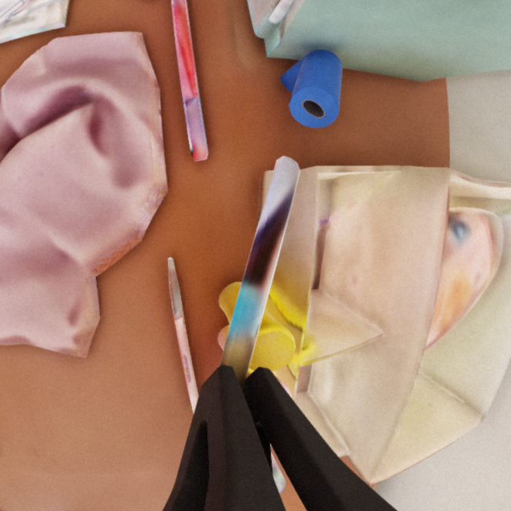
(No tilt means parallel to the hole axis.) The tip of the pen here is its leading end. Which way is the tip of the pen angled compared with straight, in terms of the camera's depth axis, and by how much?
Toward the camera, 15°
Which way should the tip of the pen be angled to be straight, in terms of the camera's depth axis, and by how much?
Away from the camera, 15°
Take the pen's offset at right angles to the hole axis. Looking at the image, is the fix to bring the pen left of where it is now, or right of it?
The fix is to bring it right.
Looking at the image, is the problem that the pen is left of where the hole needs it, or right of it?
It's left of it.
